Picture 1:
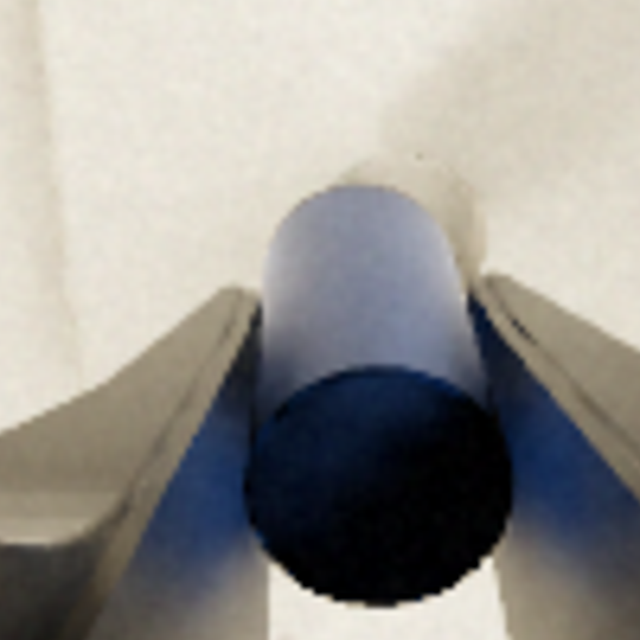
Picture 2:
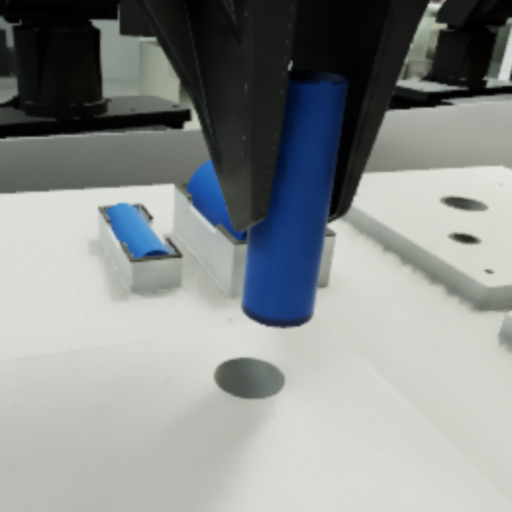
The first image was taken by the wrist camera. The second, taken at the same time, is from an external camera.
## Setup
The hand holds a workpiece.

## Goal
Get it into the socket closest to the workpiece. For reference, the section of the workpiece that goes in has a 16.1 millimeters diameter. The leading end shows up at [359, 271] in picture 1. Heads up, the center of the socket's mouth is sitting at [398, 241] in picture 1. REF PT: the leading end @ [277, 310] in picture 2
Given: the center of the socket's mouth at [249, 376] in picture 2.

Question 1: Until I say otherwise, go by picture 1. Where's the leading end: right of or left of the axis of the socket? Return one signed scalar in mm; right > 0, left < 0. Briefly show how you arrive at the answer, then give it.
Leading end at [359, 271], socket at [398, 241]
Gap along the axis ≈ 18.7 mm
Pushed straight in, it lands at [354, 219]
Its miss has a component of 43.6 px left
Scale that way ≈ 10.58 px/mm
Offset = 43.6 / 10.58 = 4.1 mm
Answer: -4.1
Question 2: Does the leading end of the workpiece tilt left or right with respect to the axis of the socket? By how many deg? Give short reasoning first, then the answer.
Leading end at [359, 271]
30 mm back along its center line: [367, 385]
If it were straight, that would be at [368, 384]
The difference has a component of 1.2 px left
At about 14.44 px/mm, that's 1.2 / 14.44 = 0.1 mm
Its back end leans asin(0.1 / 30) = 0° that way
Answer: 0 degrees
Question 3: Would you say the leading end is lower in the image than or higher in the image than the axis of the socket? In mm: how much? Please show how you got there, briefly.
Leading end at [359, 271], socket at [398, 241]
Gap along the axis ≈ 18.7 mm
Pushed straight in, it lands at [354, 219]
Its miss has a component of 21.7 px up in the image
Scale that way ≈ 10.1 px/mm
Offset = 21.7 / 10.1 = 2.1 mm
Answer: higher, 2.1 mm
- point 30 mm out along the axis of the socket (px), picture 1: [414, 334]
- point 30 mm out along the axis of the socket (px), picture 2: [261, 262]
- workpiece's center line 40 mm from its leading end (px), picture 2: [299, 129]
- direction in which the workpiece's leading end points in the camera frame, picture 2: [-0.06, 0.89, 0.46]
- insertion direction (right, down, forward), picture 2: [-0.06, 0.89, 0.46]
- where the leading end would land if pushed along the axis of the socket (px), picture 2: [268, 380]
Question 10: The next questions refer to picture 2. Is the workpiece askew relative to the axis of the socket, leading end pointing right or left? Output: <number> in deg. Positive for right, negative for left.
0
